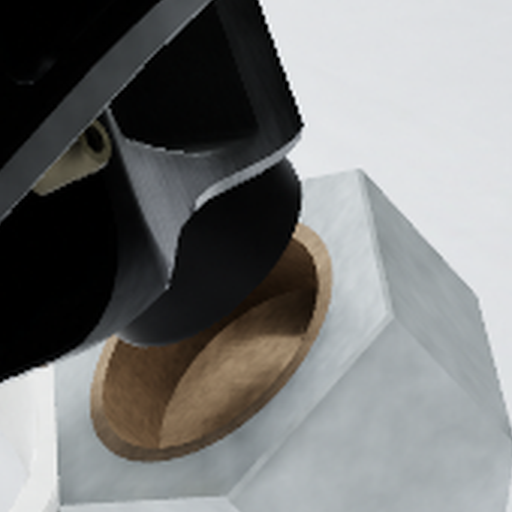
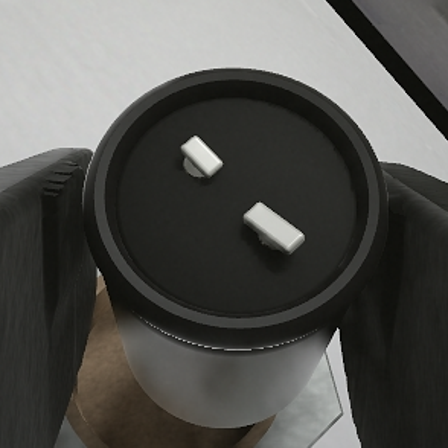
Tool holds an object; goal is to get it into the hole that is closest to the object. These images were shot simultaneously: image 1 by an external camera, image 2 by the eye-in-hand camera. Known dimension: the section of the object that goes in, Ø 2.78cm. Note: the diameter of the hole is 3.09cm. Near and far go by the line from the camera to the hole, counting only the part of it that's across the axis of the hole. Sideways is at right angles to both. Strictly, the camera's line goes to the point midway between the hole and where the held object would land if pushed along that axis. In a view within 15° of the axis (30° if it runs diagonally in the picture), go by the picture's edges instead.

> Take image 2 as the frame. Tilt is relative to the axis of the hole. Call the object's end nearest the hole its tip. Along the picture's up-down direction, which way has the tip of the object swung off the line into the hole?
Downward
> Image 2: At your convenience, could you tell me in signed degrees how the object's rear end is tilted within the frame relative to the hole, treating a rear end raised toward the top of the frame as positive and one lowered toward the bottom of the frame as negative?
+1.7°
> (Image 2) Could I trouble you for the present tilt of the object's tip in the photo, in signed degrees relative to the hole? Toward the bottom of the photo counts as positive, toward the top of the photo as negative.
+1.7°
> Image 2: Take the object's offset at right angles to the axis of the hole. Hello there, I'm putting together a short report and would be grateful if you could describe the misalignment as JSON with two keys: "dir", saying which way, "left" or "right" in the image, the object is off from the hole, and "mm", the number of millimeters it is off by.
{"dir": "right", "mm": 6.9}
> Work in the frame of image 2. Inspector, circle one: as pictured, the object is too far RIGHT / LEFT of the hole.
Right
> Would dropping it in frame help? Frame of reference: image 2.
Yes
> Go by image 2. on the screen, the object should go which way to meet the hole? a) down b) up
a
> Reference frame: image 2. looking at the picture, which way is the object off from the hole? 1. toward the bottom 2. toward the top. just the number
2
